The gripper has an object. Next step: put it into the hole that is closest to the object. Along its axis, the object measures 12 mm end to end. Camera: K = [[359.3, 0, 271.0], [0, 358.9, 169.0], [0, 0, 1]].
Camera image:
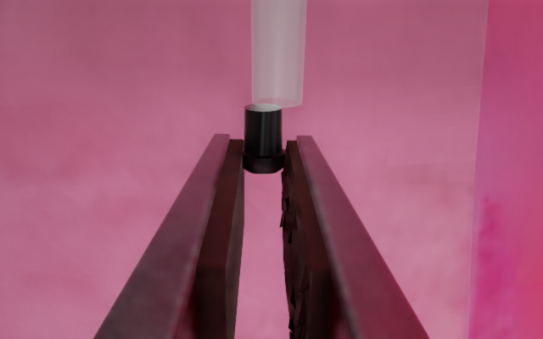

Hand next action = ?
Shift the object 3 mm to the right and 3 mm further from the camera. Then push it straight in.

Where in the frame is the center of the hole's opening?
x=276, y=102

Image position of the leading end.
x=263, y=107

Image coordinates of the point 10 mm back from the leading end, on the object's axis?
x=263, y=158

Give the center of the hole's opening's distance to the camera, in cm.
7.0 cm

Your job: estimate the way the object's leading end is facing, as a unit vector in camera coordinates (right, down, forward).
[0.01, -0.93, -0.37]

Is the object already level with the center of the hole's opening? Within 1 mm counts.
yes

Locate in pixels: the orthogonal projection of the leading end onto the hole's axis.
x=276, y=104

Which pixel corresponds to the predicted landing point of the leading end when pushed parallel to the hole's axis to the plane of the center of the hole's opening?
x=263, y=105
